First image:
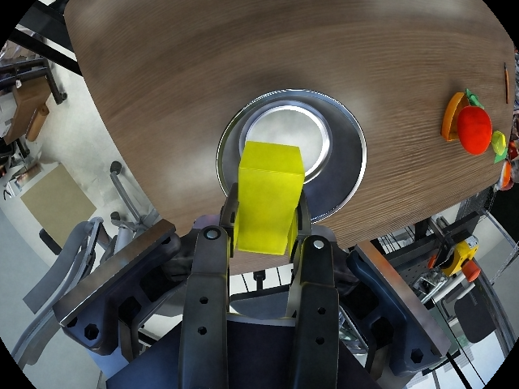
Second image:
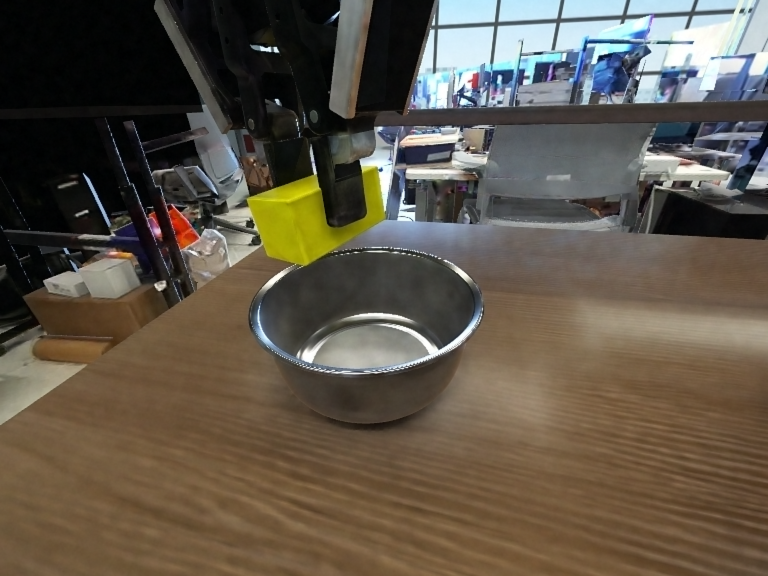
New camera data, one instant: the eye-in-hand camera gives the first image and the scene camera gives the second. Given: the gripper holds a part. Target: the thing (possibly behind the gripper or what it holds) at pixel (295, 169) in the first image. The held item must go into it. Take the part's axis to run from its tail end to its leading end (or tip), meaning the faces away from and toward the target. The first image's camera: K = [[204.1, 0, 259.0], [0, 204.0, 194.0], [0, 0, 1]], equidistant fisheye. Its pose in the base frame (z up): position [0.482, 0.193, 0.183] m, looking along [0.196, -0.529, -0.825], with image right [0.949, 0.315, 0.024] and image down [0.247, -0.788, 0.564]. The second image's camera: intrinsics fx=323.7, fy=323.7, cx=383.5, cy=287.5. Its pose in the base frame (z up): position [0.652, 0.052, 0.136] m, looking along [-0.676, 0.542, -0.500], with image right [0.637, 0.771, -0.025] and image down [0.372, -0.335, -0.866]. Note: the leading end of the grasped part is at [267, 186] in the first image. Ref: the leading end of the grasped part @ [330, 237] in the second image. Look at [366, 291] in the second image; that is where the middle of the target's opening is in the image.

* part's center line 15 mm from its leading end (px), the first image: [266, 202]
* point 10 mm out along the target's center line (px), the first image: [298, 176]
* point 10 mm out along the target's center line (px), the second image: [365, 274]
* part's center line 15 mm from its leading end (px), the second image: [324, 209]
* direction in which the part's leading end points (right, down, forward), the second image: [0.14, 0.86, 0.50]
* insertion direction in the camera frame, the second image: [0.02, 0.87, 0.50]
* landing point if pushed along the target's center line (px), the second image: [335, 280]
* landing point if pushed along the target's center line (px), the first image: [265, 168]
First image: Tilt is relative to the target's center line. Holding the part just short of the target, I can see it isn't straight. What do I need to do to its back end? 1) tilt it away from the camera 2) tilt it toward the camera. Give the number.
2
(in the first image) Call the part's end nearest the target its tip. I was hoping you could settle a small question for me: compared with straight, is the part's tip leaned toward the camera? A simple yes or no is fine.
Yes
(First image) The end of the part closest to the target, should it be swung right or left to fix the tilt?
It should be swung left.
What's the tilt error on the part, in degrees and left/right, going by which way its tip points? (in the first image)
6° right
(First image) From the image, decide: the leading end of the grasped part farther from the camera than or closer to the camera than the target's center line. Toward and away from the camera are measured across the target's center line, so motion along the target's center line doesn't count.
closer
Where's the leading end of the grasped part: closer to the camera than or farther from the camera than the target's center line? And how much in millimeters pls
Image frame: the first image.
7.4 mm closer
